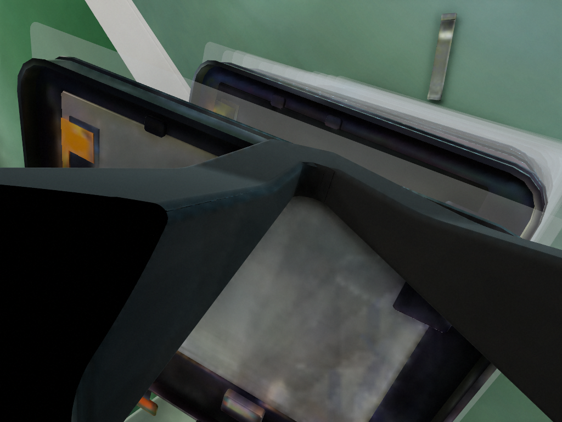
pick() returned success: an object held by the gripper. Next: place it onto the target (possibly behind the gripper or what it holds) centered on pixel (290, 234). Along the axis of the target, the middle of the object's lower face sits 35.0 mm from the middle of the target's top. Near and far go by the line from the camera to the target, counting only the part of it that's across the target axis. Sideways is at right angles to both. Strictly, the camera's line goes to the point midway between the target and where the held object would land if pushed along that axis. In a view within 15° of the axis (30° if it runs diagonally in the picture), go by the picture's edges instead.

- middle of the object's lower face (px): [219, 288]
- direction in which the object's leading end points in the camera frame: [0.39, -0.37, 0.84]
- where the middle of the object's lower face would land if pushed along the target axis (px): [291, 252]
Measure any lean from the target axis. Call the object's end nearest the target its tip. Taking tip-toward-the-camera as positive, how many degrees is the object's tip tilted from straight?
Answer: -5.3 degrees
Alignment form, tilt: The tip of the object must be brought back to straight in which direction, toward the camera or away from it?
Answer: The tip must be brought back 5.3° toward the camera.
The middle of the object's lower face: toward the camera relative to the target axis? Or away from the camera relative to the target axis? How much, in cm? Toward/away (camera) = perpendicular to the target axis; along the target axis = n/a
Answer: away, 0.28 cm
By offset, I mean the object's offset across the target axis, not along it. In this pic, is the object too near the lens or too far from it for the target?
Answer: Too far
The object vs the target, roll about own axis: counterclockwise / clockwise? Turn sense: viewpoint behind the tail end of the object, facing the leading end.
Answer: clockwise
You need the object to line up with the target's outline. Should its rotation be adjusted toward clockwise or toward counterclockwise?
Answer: It should be adjusted toward counterclockwise.
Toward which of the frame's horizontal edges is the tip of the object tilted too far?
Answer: Toward the top edge
